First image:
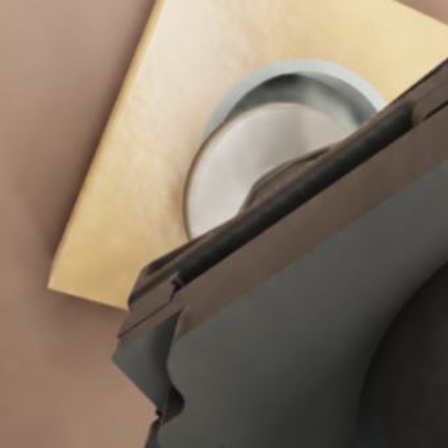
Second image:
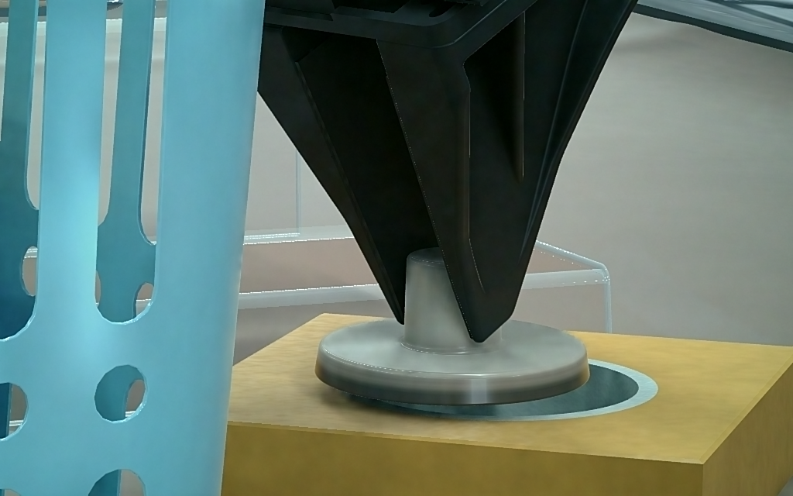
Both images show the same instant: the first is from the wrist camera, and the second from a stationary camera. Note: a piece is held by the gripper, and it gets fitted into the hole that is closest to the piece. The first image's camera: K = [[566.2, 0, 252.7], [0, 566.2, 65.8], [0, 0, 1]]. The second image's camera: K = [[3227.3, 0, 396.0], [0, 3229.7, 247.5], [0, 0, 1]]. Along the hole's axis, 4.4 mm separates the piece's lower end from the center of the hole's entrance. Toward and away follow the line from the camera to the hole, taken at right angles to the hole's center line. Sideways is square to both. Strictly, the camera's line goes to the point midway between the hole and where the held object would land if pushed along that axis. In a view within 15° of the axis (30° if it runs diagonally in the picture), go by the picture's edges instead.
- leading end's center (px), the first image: [280, 200]
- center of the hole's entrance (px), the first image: [307, 169]
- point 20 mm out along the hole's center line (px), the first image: [332, 177]
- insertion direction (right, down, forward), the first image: [-0.28, 0.07, 0.96]
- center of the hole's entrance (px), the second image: [496, 384]
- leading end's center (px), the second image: [452, 373]
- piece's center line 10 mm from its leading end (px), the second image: [452, 329]
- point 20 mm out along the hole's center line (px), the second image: [497, 297]
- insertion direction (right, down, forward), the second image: [-0.01, 0.98, 0.17]
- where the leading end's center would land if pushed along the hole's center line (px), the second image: [451, 392]
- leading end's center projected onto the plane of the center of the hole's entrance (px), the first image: [275, 198]
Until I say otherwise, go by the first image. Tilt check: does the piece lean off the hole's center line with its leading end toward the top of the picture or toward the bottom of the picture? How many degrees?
1 degree up
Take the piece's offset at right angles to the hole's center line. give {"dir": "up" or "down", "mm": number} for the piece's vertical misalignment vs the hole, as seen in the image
{"dir": "down", "mm": 11.9}
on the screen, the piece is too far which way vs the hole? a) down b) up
a
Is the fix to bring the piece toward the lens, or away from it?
Away from the lens, 7.1 mm.
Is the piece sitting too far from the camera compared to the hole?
No
